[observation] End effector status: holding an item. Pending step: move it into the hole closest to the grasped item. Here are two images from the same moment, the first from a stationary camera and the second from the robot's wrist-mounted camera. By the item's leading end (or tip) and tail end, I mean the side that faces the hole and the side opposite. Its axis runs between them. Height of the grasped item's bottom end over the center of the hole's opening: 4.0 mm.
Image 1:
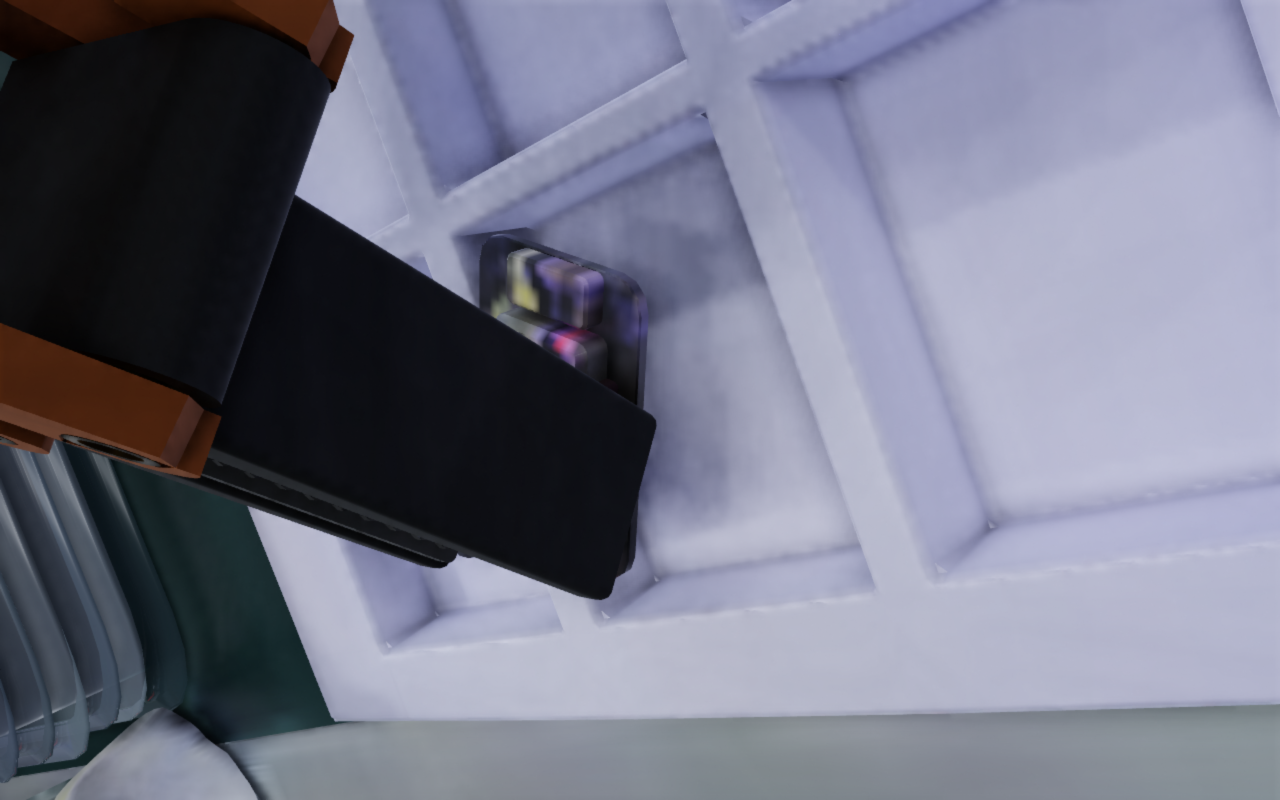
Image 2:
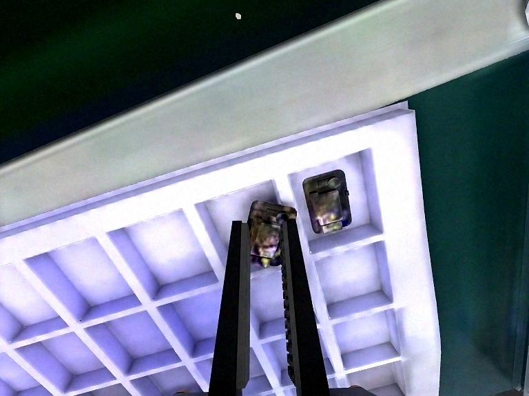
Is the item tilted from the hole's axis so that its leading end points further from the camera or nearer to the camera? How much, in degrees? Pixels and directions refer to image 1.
further, 1 degree

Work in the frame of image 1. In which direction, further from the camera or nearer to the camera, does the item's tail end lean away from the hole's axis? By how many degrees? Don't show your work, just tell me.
nearer, 1 degree

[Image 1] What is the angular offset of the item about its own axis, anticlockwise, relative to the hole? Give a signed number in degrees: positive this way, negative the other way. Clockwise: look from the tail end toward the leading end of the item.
-31

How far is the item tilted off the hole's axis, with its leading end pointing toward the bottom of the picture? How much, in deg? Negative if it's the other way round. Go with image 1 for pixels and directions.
-1

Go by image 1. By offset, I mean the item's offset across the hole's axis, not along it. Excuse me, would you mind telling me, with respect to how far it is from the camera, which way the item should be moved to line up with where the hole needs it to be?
Nearer the camera

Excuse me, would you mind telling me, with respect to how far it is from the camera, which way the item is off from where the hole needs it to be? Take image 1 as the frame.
Too far from the camera

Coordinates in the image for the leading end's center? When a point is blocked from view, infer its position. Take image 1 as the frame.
x=560, y=406

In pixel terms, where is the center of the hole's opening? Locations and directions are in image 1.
x=642, y=396

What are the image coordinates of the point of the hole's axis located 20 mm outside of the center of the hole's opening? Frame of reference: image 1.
x=521, y=446

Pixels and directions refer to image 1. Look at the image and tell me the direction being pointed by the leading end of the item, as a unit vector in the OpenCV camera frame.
[0.65, -0.29, 0.70]

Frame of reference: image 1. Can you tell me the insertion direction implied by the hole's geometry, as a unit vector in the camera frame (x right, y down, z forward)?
[0.66, -0.28, 0.69]

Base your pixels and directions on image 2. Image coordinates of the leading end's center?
x=267, y=234

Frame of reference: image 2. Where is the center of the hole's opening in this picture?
x=249, y=233

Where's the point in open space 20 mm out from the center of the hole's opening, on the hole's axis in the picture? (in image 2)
x=249, y=252

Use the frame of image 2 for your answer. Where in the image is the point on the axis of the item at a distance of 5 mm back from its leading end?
x=267, y=238

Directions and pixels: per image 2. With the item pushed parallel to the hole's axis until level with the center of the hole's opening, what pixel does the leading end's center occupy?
x=266, y=231

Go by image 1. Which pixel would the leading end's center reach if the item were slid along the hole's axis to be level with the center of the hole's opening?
x=583, y=397

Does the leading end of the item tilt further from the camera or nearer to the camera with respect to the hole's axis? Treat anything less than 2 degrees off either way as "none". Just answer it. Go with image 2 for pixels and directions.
none

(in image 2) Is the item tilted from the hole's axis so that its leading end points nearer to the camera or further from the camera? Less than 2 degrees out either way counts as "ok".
ok
